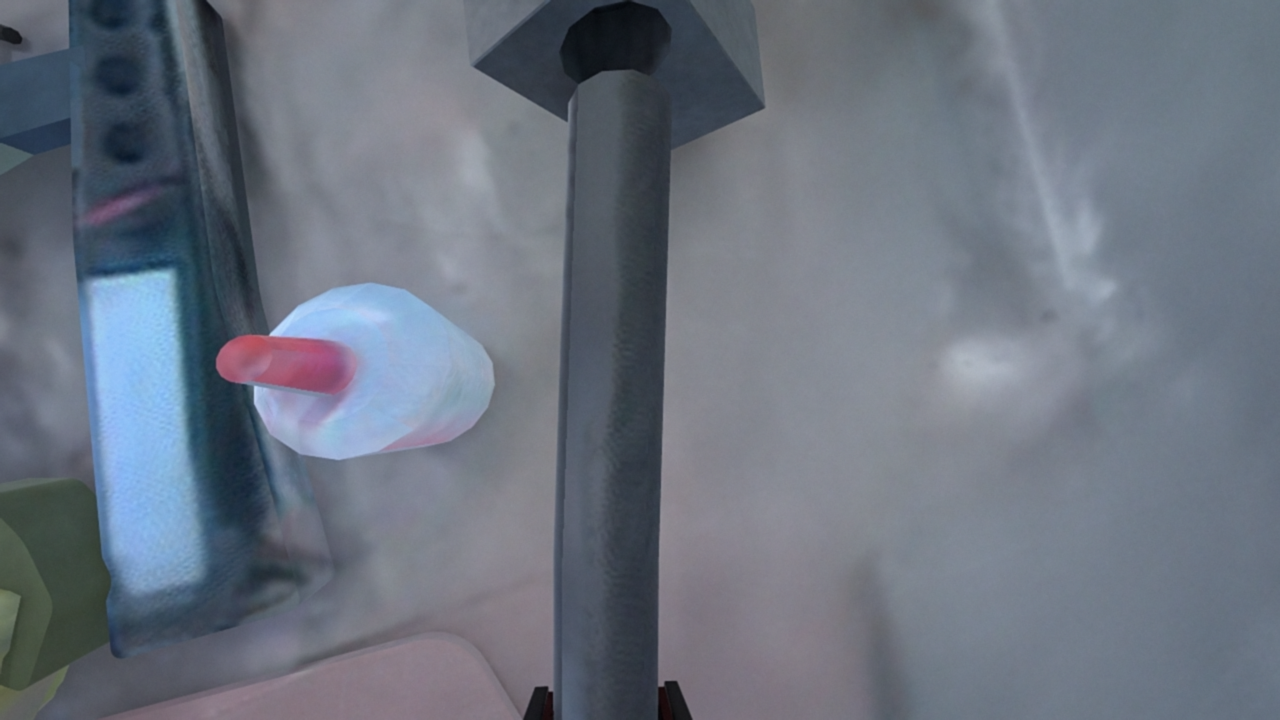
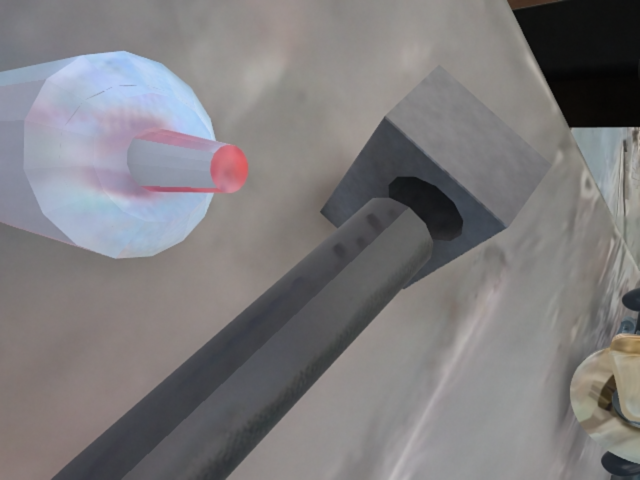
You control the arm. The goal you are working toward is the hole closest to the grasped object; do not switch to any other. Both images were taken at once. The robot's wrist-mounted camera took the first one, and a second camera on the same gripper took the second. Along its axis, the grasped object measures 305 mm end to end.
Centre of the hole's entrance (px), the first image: (615, 51)
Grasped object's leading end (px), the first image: (620, 108)
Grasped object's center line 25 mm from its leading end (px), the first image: (618, 177)
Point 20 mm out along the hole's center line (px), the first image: (621, 110)
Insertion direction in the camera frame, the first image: [-0.11, -0.99, 0.01]
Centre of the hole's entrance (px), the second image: (424, 209)
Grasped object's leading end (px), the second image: (397, 230)
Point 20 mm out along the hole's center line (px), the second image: (400, 236)
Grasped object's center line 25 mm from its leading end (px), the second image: (365, 262)
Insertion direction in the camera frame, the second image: [0.62, -0.65, 0.44]
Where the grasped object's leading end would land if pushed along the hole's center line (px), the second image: (416, 208)
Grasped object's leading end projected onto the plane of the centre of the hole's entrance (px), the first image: (615, 61)
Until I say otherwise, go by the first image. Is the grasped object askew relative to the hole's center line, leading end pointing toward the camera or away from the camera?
Away
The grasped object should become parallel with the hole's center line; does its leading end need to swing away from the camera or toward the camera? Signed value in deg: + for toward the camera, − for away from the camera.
+4
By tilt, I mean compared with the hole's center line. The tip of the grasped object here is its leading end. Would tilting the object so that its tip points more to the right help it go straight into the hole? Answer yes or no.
no
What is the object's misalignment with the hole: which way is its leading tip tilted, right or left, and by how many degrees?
Right, 7 degrees
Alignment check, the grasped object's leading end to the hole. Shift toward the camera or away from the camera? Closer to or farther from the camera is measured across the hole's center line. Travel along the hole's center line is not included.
Toward
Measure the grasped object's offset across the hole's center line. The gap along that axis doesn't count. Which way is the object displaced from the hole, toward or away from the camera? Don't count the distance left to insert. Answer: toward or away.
away
